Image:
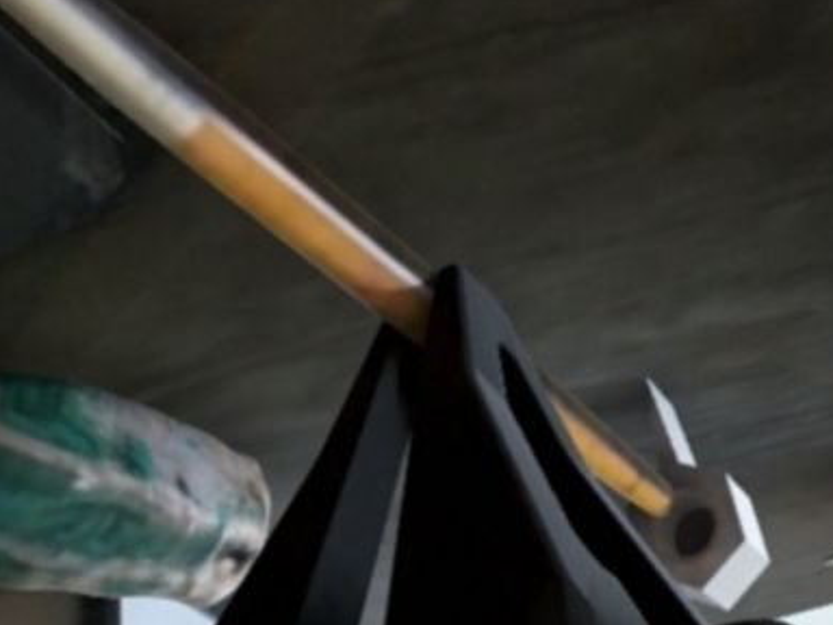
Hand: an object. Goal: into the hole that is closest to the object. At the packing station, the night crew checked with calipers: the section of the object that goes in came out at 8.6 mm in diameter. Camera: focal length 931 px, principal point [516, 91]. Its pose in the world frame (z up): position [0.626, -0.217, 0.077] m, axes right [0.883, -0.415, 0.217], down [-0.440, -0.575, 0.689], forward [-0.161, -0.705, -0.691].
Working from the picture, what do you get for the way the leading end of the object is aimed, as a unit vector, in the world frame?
[0.07, -0.99, 0.09]
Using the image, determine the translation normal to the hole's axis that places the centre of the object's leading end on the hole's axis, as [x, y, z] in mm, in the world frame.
[2.8, 0.0, 5.2]
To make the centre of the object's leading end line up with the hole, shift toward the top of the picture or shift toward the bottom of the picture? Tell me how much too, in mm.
Down, 4.3 mm
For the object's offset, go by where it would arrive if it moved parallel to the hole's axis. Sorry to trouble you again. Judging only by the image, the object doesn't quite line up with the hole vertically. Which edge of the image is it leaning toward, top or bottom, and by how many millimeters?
Top, 4.3 mm
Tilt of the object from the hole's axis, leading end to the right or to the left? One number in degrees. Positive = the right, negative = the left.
5
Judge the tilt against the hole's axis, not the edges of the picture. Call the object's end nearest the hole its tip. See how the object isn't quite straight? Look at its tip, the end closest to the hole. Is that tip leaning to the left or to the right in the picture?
Right
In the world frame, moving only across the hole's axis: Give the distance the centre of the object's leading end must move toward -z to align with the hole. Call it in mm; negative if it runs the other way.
-5.2
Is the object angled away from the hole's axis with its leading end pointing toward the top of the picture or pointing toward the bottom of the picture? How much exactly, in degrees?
Down, 4 degrees
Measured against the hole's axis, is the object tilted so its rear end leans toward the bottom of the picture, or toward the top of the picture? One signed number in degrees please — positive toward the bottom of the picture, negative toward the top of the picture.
-4
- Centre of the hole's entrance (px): [683, 522]
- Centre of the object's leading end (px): [662, 501]
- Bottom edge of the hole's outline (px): [687, 557]
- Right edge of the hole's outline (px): [715, 518]
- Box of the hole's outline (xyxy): [652, 488, 715, 557]
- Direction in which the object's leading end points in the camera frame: [0.50, 0.60, 0.62]
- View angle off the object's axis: 29 degrees
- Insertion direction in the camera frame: [0.42, 0.58, 0.70]
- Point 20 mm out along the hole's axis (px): [656, 498]
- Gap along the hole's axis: 1.9 mm
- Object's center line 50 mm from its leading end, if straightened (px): [582, 432]
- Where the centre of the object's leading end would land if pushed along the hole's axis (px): [665, 503]
